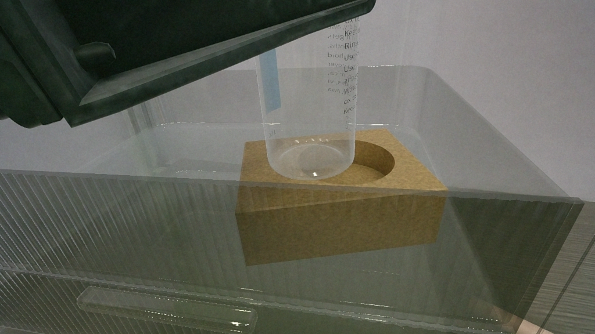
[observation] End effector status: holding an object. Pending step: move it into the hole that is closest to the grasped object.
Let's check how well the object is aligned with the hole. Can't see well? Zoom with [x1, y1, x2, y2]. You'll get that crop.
[200, 0, 460, 260]
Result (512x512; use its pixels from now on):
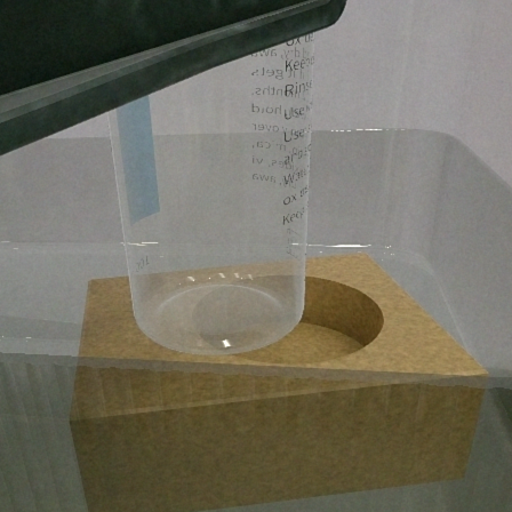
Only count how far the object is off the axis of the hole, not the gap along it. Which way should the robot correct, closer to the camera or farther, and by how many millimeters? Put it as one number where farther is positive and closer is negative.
+4 mm
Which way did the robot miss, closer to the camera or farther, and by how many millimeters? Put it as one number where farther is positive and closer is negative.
-4 mm
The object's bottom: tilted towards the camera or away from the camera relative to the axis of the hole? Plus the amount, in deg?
Away, 1°
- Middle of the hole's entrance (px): [285, 313]
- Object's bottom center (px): [218, 315]
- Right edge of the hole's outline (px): [381, 311]
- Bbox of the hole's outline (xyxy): [191, 275, 383, 363]
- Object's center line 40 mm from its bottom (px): [209, 130]
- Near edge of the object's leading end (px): [214, 359]
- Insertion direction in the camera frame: [0.06, 0.87, 0.49]
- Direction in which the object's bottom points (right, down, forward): [0.06, 0.86, 0.50]
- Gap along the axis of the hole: 2 mm
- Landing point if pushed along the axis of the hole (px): [218, 322]
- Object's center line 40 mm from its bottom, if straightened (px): [210, 129]
